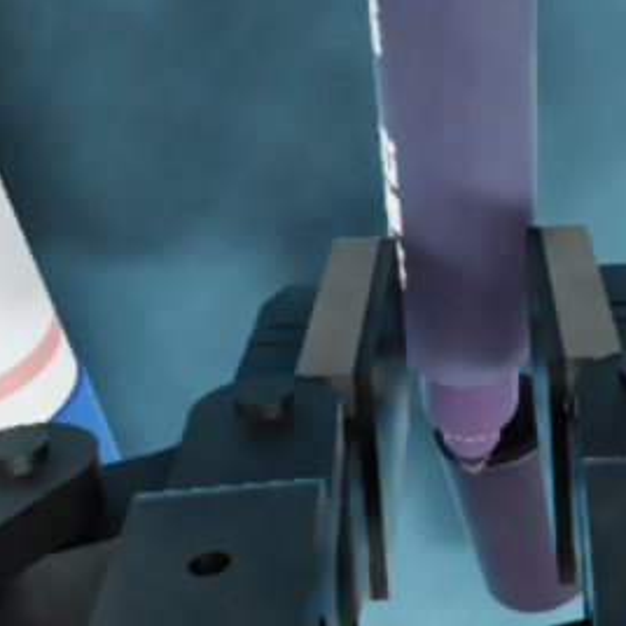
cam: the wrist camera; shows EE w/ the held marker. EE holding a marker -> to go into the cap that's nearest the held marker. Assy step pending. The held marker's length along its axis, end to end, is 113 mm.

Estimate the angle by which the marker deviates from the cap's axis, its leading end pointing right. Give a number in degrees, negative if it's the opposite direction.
-9.5
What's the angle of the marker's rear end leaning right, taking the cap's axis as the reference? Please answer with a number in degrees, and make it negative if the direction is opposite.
9.5
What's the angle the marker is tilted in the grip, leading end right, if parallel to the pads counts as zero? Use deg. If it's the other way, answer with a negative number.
-1.2
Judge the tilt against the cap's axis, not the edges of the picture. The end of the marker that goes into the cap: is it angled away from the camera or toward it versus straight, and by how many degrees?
Away from the camera, 6.9°
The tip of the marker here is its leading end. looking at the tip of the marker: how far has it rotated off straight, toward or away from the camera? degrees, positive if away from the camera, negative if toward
+6.9°
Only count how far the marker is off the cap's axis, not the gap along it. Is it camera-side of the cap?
Yes.
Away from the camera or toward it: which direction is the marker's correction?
Away from the camera.
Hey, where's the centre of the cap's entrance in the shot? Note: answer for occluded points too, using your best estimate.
[495, 417]
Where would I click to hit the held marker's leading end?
[473, 468]
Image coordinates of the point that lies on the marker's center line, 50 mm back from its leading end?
[460, 182]
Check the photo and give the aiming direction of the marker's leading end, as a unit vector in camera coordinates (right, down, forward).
[-0.01, 0.80, 0.60]
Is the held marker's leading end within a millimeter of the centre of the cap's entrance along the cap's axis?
yes
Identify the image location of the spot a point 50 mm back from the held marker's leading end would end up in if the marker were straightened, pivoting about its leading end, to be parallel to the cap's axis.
[377, 168]
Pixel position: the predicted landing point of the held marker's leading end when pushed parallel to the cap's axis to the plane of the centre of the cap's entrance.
[474, 472]
